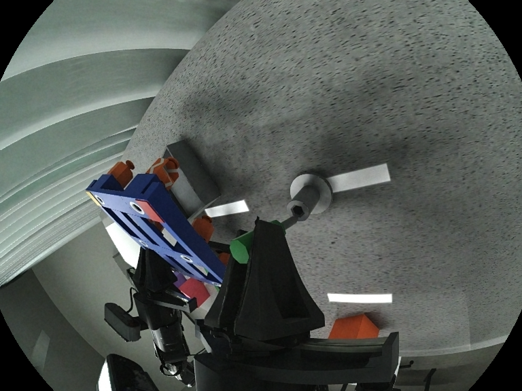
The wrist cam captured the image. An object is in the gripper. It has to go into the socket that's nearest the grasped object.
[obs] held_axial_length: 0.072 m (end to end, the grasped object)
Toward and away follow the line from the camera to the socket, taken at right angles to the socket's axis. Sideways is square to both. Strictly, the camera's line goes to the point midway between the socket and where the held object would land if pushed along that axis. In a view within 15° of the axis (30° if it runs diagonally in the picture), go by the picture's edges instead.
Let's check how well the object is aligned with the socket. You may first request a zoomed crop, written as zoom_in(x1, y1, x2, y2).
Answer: zoom_in(260, 170, 360, 270)
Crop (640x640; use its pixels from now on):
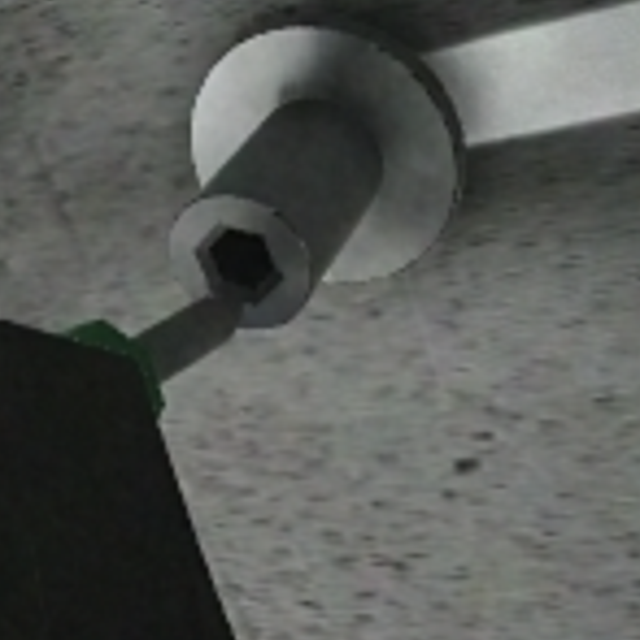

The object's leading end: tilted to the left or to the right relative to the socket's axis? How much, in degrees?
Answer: Right, 12 degrees

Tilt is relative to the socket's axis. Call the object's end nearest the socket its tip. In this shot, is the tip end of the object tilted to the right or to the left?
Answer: It's tilted to the right.

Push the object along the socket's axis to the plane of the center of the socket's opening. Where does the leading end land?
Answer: x=249, y=289

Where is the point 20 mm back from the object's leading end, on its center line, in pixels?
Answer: x=159, y=353

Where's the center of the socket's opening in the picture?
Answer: x=238, y=264

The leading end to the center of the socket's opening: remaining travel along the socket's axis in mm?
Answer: 4.5 mm

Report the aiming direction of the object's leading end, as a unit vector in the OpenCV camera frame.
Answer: [0.63, -0.21, 0.75]

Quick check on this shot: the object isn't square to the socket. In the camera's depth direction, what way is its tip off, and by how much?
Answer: Away from the camera, 7°

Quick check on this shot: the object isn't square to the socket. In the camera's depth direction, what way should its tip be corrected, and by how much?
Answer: Toward the camera, 7°

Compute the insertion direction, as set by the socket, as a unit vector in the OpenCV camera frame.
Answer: [0.53, -0.43, 0.73]

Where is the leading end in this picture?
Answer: x=237, y=306

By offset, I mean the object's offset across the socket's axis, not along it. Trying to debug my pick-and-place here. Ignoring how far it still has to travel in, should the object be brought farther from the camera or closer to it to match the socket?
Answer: Closer

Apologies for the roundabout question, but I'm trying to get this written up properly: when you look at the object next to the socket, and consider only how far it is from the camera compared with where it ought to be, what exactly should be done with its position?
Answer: Move it closer to the camera
